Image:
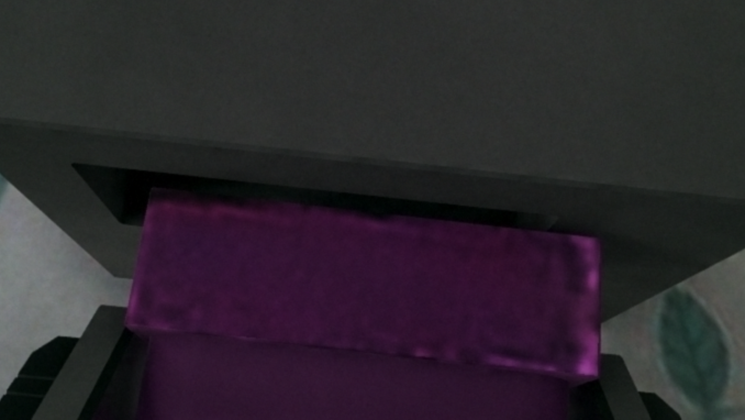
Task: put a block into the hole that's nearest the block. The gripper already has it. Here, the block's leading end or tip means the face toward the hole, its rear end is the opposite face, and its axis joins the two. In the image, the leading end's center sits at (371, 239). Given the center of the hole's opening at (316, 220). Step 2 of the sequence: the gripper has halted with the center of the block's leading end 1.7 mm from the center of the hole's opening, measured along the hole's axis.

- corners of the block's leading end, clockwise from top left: (149, 186), (604, 238), (550, 282), (178, 240)
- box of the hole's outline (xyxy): [68, 162, 560, 267]
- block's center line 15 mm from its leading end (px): (361, 337)
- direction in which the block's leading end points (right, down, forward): [0.10, -0.92, 0.37]
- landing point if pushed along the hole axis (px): (372, 229)
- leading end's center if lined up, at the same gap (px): (315, 231)

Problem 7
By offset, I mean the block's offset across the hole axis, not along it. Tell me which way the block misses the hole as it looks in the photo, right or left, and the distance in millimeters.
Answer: Right, 9 millimeters

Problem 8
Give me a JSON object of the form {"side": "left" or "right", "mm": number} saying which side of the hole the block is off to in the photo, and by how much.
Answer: {"side": "right", "mm": 9}

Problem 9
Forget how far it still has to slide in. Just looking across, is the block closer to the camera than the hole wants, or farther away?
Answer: farther away

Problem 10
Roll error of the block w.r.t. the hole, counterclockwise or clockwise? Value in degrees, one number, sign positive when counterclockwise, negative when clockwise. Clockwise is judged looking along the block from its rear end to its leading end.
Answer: -1

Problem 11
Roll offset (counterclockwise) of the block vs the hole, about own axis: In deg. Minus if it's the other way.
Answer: -1

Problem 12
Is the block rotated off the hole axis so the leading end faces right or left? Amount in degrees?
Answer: 0°

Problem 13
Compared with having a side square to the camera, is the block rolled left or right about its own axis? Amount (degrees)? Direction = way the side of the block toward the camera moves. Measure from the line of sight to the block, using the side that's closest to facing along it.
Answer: 2° right

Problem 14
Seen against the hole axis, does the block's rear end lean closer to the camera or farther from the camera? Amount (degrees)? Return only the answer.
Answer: 1° closer
